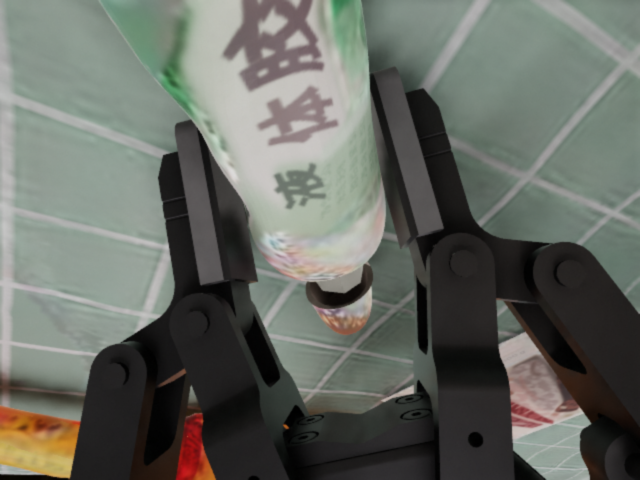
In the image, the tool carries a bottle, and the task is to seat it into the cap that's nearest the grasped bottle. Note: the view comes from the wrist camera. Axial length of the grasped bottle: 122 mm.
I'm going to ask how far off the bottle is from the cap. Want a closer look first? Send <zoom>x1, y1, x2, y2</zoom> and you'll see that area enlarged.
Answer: <zoom>190, 110, 470, 390</zoom>
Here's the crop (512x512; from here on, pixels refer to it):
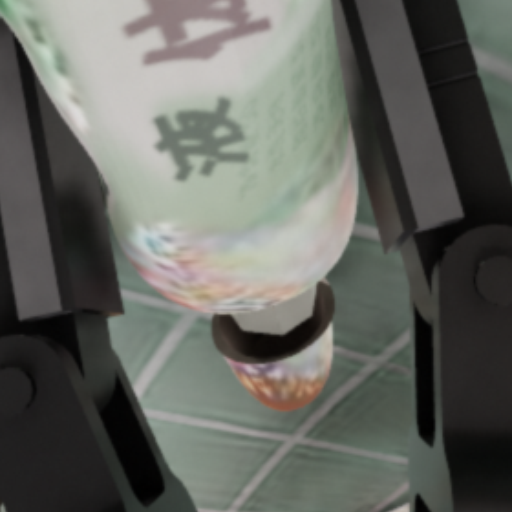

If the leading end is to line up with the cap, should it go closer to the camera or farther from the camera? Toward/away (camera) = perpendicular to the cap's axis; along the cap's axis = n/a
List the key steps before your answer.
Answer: Leading end at (273, 289), cap at (271, 312)
Gap along the axis ≈ 3.0 mm
Pushed straight in, it lands at (276, 299)
Its miss has a component of 10.3 px farther from the camera
Scale that way ≈ 4.34 px/mm
Offset = 10.3 / 4.34 = 2.4 mm
Answer: closer

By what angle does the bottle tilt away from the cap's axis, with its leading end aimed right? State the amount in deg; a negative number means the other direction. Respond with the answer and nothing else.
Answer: 0

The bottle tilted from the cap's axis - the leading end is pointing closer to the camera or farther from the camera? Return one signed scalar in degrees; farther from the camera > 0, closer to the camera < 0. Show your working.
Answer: If it were straight, the bottle would be seen about 41° from end-on
It's seen about 32° from end-on
Its back end leans 41 - 32 = 9° closer to the camera, so its leading end points farther from the camera
Answer: 9

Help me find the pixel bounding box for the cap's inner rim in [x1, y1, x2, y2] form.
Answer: [219, 271, 324, 358]

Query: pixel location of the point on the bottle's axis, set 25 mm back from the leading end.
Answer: (242, 207)

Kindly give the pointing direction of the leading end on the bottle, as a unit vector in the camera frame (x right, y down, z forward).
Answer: [0.22, 0.55, 0.81]

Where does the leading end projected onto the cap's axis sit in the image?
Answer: (267, 302)

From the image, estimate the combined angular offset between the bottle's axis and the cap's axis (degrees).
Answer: 9
